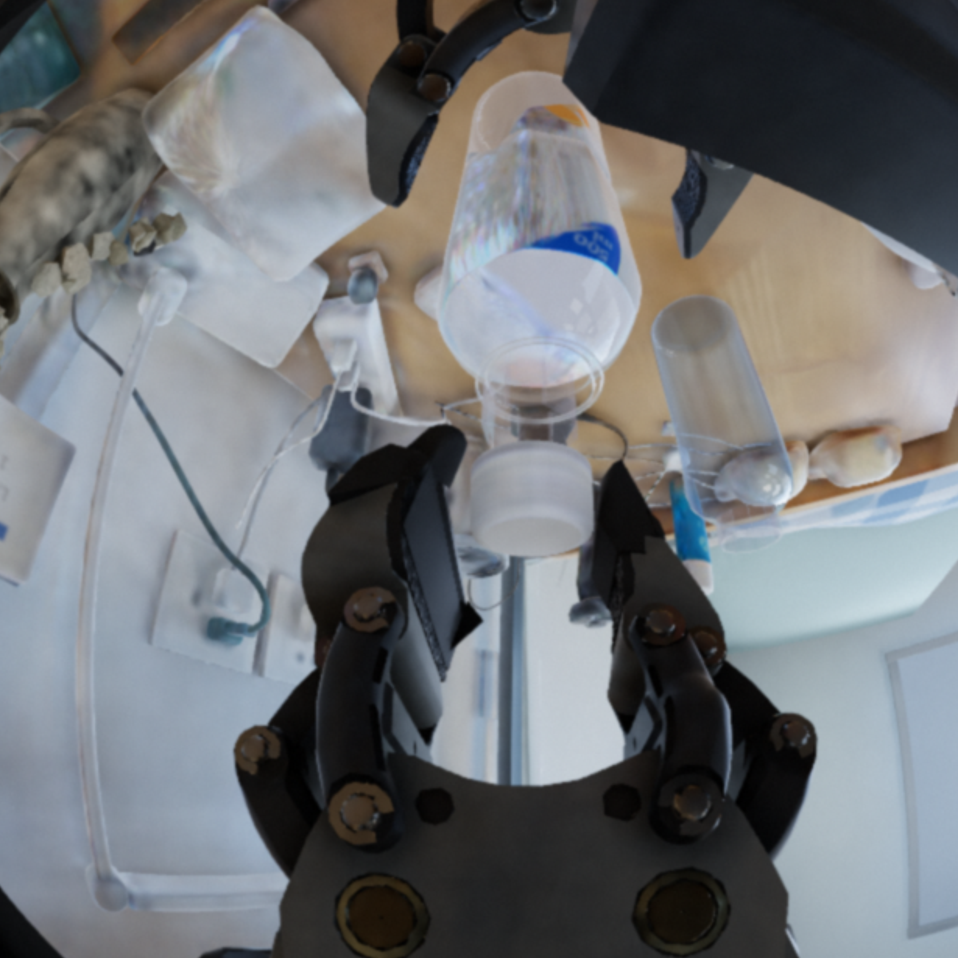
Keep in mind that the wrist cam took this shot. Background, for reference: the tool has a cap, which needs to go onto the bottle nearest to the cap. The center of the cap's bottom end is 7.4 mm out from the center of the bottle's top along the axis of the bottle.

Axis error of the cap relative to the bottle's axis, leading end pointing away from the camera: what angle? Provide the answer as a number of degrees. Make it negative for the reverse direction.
-1.5
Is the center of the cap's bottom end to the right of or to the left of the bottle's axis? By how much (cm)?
0.0 cm
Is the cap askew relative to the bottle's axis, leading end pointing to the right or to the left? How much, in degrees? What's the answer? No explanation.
Left, 0.2°
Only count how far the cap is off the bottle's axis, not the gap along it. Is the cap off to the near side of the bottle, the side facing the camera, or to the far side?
far
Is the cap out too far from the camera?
Yes
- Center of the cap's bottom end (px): [531, 472]
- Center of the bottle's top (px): [530, 431]
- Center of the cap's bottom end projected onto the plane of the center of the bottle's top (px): [530, 447]
